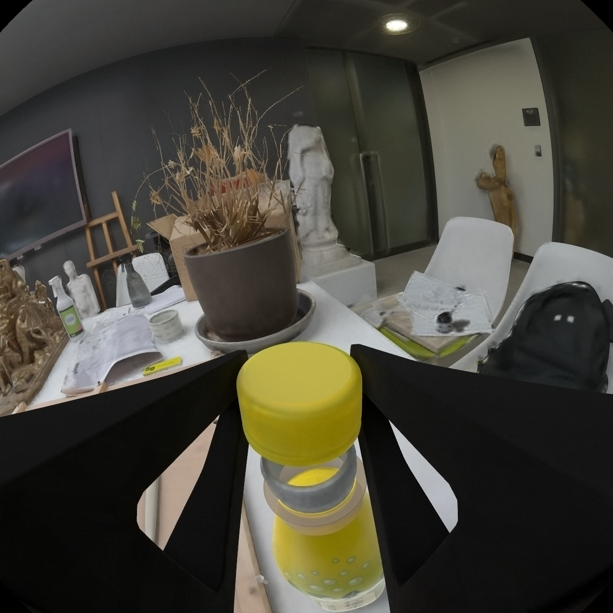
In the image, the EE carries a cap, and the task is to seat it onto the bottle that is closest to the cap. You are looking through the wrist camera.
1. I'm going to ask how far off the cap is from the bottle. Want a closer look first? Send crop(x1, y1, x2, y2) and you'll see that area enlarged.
crop(210, 290, 440, 520)
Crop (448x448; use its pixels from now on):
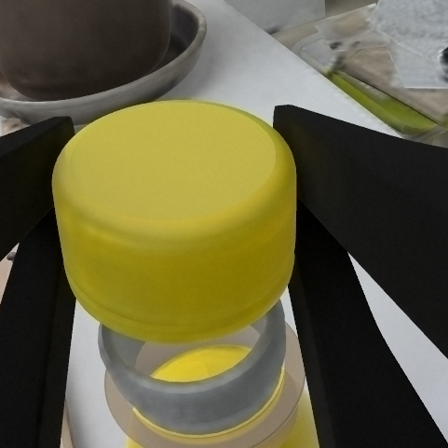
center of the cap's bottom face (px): (179, 257)
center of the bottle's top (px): (187, 317)
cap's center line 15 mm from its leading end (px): (173, 172)
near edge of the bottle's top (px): (208, 392)
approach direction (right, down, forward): [0.16, 0.90, 0.41]
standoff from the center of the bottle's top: 0.7 cm
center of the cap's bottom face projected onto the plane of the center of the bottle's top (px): (188, 289)
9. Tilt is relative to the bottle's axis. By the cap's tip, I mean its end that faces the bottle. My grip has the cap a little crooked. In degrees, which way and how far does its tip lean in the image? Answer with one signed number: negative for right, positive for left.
7.0°
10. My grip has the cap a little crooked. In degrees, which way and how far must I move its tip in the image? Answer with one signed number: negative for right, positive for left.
-7.0°
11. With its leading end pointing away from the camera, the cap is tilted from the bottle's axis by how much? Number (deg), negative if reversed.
-1.2
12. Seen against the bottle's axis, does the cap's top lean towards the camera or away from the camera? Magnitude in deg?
away, 1.2 degrees
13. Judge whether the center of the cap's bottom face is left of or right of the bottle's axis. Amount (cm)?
right, 0.1 cm
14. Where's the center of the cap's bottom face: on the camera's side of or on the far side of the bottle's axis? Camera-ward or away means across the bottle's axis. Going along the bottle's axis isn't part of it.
far side
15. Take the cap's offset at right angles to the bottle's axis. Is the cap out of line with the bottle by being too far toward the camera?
No
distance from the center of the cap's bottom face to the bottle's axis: 0.5 cm
